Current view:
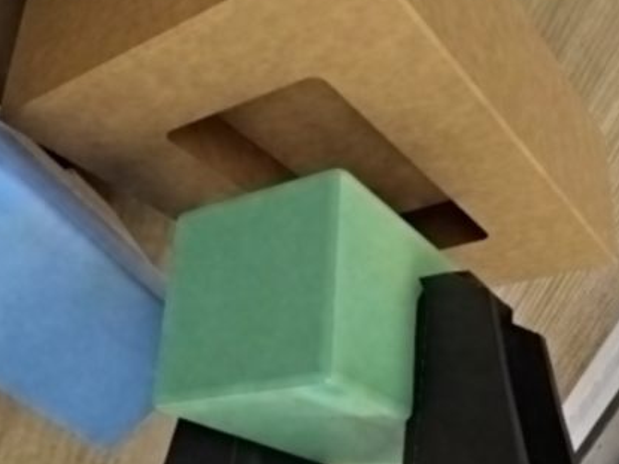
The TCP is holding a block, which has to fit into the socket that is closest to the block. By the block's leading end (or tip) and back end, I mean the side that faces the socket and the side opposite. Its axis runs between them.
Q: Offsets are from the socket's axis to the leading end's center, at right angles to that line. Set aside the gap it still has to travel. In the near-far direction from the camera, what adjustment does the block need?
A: Move it farther from the camera.
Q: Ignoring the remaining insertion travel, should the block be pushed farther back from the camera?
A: Yes.
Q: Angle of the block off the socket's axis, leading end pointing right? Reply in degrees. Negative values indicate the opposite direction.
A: 0
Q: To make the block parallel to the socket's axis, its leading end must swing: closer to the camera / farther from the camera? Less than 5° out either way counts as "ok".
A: ok
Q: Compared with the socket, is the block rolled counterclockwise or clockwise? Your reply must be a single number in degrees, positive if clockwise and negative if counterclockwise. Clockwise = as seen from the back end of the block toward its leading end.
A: 1
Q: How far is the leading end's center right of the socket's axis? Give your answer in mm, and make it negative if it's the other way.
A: 3.5
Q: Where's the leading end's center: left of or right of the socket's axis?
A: Right
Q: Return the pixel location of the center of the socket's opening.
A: (343, 191)
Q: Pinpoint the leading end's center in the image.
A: (361, 265)
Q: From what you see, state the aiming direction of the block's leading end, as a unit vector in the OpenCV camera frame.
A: [0.05, -0.92, 0.39]
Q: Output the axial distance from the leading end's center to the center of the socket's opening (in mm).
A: 15.4 mm
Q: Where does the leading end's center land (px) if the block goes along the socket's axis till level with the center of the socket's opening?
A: (363, 184)
